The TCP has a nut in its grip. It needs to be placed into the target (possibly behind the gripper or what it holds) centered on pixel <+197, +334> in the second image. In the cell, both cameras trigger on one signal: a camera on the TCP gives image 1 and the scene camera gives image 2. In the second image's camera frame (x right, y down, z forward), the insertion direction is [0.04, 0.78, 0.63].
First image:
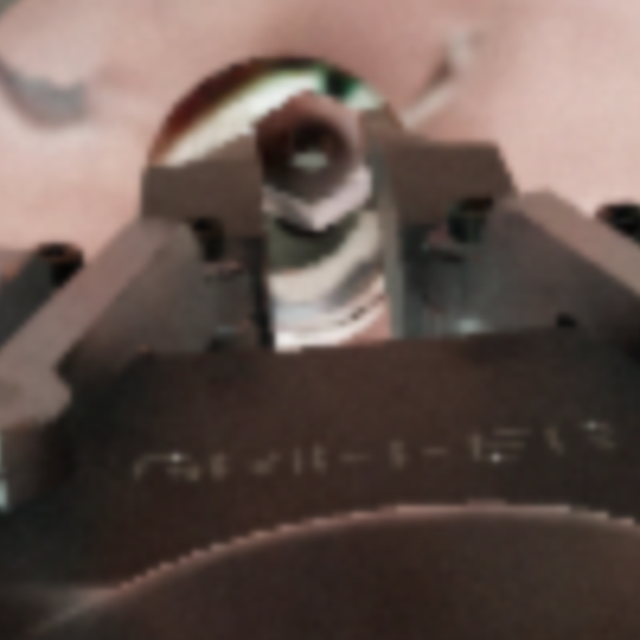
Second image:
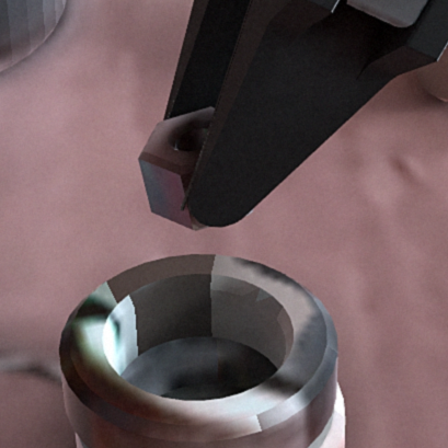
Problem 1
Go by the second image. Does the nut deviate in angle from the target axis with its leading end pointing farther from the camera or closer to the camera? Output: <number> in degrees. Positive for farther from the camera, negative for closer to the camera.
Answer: -4
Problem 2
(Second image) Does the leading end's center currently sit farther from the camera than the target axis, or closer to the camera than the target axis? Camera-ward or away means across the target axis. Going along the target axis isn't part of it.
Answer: farther
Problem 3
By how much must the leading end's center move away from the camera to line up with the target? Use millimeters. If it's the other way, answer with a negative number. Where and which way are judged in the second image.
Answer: -7
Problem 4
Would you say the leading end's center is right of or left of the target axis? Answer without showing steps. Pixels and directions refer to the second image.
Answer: right
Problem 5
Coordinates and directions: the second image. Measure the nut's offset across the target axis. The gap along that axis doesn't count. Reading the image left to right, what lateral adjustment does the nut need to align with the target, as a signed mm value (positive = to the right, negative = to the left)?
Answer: -2 mm
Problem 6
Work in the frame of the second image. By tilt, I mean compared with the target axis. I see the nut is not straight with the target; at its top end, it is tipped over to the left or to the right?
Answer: It is tipped to the left.
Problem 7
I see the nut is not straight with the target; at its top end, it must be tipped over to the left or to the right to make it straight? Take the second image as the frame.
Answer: It must be tipped to the right.
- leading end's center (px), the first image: (310, 175)
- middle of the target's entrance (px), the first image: (278, 184)
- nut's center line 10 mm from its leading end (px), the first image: (310, 144)
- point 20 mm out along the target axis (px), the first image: (259, 147)
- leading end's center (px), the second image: (210, 199)
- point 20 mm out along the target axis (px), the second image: (193, 217)
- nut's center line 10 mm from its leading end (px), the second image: (196, 135)
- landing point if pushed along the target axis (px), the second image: (213, 302)
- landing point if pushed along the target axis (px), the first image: (323, 206)
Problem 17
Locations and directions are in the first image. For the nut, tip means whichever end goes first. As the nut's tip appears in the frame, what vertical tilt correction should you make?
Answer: Tip tilted up
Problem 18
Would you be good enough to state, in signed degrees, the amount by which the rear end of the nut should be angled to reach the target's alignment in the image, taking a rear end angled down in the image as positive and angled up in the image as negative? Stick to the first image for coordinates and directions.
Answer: +8°
